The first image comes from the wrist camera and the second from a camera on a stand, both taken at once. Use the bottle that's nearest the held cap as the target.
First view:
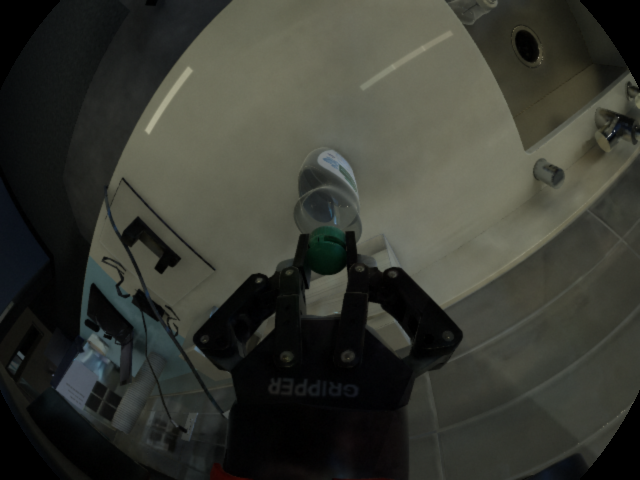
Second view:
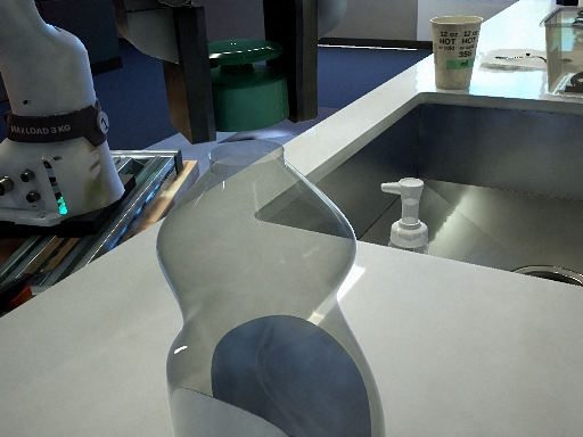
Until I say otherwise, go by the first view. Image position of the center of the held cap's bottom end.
(327, 242)
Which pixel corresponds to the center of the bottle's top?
(327, 239)
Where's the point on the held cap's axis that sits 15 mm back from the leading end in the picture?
(326, 255)
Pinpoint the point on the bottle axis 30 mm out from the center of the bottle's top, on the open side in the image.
(325, 262)
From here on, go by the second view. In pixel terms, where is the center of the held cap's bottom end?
(241, 117)
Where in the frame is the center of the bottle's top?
(247, 164)
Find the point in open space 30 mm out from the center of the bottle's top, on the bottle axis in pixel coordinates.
(238, 67)
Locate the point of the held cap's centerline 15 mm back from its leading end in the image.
(236, 68)
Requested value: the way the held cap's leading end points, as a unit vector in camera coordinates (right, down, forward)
[0.05, 0.89, 0.45]
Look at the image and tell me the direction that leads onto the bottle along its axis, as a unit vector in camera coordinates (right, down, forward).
[0.06, 0.90, 0.43]
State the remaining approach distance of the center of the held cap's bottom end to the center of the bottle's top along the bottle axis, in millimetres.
13.7 mm
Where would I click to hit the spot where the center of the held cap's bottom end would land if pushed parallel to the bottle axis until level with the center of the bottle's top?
(245, 159)
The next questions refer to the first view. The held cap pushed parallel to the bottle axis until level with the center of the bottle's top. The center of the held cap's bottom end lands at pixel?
(328, 233)
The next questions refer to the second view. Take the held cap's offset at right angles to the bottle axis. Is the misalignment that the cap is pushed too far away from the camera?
Yes
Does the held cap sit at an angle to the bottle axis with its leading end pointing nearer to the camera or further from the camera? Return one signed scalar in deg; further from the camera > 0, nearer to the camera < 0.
+1
